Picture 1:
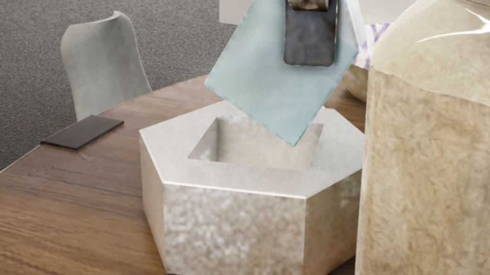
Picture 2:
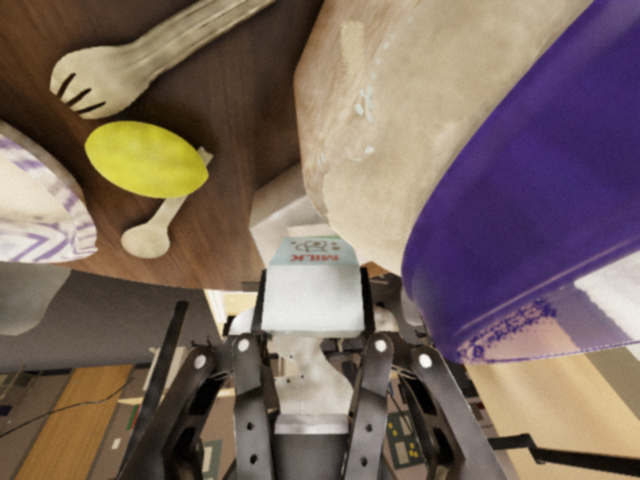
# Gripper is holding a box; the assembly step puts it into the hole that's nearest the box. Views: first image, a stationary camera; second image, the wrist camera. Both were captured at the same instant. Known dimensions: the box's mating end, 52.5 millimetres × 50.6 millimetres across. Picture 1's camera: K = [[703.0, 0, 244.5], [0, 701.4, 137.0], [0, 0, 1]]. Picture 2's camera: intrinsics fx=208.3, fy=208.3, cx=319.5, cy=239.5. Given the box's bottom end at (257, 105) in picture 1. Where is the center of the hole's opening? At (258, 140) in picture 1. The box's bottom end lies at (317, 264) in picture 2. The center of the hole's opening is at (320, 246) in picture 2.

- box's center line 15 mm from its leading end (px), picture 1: (273, 79)
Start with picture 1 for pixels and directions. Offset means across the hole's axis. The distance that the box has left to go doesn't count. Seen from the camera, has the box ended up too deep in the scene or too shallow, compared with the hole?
Too deep
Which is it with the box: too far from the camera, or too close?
Too far from the camera, 4.4 mm.
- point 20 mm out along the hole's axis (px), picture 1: (259, 101)
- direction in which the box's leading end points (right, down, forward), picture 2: [0.03, -0.33, 0.94]
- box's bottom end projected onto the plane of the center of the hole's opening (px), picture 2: (315, 248)
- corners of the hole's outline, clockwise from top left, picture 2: (281, 227), (355, 220), (350, 261), (291, 268)
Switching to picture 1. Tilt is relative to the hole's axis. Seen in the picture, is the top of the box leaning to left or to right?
right
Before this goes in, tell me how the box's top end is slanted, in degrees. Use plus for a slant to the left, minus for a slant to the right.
-31°
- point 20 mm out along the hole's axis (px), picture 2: (322, 265)
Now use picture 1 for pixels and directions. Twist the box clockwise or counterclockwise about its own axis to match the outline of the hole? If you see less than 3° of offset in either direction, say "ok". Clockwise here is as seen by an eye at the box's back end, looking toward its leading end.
ok
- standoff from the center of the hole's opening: 16.8 mm
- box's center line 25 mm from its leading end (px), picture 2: (316, 279)
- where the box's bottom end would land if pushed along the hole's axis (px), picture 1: (256, 137)
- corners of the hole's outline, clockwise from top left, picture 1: (218, 114), (324, 124), (308, 171), (185, 159)
